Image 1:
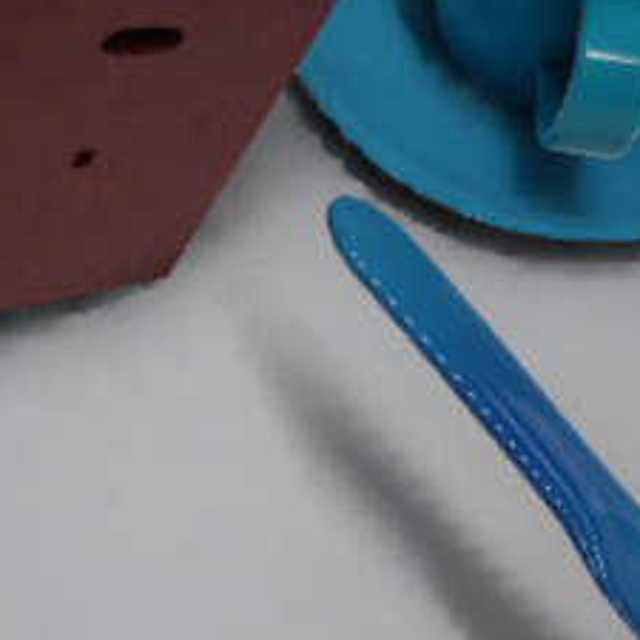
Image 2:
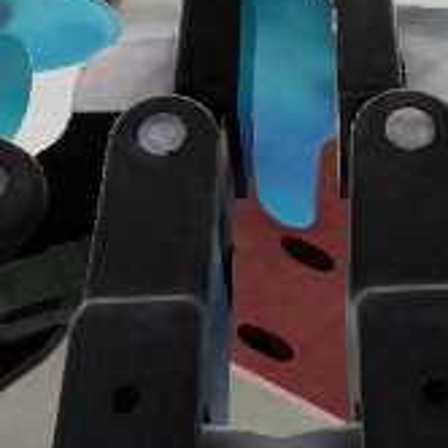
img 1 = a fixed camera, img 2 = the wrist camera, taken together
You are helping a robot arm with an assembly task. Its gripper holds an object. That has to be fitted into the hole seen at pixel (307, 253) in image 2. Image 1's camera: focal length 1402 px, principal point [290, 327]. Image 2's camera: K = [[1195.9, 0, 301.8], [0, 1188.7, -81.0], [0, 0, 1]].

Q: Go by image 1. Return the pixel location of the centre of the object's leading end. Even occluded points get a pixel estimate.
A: [336, 200]

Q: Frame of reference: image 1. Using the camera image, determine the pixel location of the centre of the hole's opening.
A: [143, 41]

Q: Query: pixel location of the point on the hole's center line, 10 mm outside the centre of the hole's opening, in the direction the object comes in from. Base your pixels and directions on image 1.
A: [186, 97]

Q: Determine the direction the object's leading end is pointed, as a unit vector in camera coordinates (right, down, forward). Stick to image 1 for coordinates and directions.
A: [-0.63, -0.76, 0.14]

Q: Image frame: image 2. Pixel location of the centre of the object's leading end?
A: [286, 219]

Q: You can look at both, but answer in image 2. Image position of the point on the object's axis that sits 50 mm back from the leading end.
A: [287, 116]

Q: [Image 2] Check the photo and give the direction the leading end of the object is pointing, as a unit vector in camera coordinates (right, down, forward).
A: [-0.01, 0.54, 0.84]

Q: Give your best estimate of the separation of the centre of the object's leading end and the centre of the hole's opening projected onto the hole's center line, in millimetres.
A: 29.7 mm

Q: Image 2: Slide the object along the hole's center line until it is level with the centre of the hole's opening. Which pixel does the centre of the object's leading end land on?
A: [266, 238]

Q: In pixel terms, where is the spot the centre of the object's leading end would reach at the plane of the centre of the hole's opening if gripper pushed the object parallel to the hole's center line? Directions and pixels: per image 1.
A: [204, 32]

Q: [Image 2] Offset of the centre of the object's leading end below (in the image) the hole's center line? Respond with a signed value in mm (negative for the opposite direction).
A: -3.2

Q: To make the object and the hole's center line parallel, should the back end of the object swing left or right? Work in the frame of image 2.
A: Right

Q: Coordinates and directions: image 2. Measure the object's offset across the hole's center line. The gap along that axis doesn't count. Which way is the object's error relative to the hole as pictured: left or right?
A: Left

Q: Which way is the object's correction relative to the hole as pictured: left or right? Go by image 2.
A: Right

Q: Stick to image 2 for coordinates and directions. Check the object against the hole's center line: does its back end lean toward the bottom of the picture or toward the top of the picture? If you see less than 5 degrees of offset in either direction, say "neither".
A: Up

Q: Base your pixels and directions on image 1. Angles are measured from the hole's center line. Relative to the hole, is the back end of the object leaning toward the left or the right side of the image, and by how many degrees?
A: Toward the right side, 2 degrees

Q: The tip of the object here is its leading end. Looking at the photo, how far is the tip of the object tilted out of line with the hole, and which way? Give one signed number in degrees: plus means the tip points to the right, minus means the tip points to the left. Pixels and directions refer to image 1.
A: -2°

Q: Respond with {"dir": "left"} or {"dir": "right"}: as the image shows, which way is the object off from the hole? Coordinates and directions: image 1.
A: {"dir": "right"}

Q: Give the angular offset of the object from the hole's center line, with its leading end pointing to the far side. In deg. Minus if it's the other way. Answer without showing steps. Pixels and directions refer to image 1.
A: -14

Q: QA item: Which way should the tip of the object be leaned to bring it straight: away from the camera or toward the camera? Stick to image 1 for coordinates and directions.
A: The tip should be leaned 14° away from the camera.
